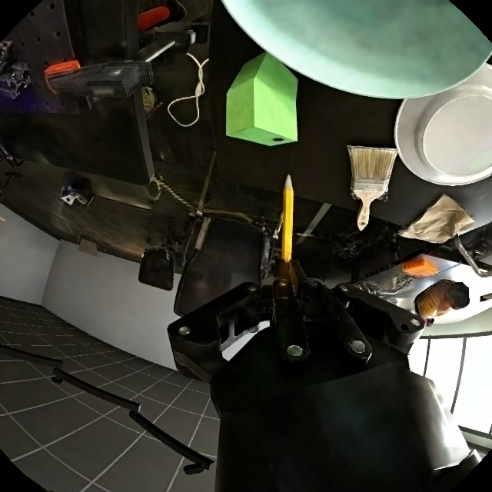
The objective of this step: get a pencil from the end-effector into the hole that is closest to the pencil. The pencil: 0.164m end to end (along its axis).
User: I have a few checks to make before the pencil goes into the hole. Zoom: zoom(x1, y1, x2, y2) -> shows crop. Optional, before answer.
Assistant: zoom(240, 130, 340, 230)
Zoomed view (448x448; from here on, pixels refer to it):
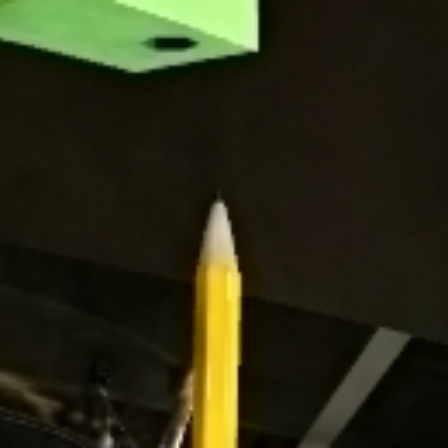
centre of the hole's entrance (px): x=170, y=43
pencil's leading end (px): x=218, y=188
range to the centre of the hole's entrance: 17.8 cm

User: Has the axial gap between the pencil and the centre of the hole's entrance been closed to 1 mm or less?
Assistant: no
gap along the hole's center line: 26.1 mm
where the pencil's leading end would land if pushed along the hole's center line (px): x=216, y=43
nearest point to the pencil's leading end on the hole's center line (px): x=171, y=188

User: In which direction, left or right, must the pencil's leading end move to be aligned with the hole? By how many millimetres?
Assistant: left, 8.0 mm

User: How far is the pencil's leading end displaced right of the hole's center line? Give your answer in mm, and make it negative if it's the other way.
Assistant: 8.0

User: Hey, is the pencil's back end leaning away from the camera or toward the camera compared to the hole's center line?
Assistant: toward

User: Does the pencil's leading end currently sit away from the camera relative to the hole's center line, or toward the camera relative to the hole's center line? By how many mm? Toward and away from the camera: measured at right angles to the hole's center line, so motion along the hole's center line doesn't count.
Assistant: Hard to tell from this view: probably between 3.0 mm toward and 7.0 mm away. A closer look or another angle would help.
